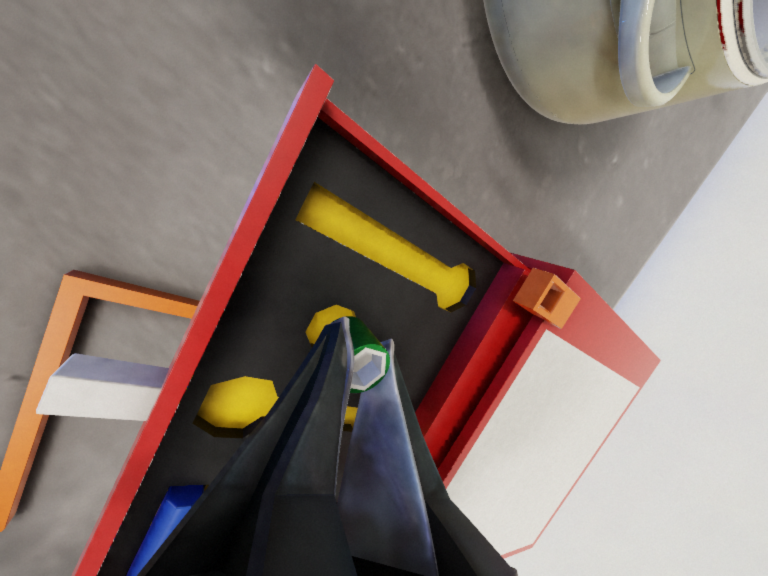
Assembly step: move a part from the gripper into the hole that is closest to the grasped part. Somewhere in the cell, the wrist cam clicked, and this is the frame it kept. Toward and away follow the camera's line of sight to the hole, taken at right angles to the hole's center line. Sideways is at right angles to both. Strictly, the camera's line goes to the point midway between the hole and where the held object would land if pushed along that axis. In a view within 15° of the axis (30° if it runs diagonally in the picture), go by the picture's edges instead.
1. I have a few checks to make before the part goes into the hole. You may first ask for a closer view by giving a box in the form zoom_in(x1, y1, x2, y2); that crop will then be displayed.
zoom_in(260, 280, 360, 380)
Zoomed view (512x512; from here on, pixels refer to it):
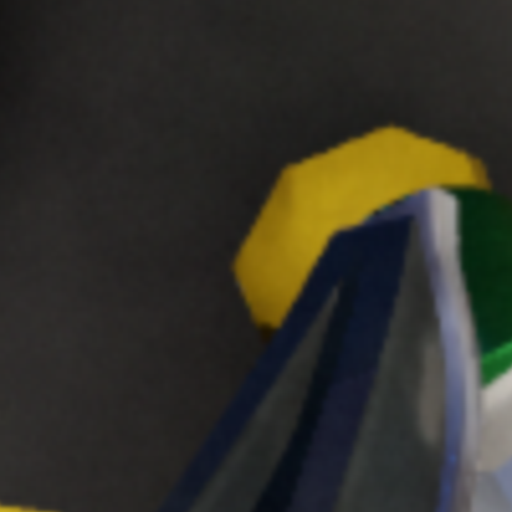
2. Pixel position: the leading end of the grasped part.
(432, 295)
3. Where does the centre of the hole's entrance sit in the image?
(376, 255)
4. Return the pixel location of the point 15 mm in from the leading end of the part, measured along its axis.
(494, 391)
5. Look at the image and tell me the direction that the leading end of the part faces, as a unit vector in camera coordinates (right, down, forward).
[-0.45, -0.36, 0.82]
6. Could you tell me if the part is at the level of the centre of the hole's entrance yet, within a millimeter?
No
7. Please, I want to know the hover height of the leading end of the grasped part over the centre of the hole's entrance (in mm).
8.1 mm
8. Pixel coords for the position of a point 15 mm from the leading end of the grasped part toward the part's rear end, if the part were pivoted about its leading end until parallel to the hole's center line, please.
(491, 387)
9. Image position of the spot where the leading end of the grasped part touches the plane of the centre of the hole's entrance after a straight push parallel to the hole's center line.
(405, 252)
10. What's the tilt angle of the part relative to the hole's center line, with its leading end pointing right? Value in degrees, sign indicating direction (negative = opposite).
0
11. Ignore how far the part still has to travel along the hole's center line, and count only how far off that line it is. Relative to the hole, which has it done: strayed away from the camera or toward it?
away
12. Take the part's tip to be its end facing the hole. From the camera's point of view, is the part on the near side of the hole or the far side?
The far side.
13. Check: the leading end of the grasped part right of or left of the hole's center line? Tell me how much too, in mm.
Right, 2.4 mm
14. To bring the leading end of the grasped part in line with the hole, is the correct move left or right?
Left
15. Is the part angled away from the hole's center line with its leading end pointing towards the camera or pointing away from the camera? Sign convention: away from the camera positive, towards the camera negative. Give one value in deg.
-2
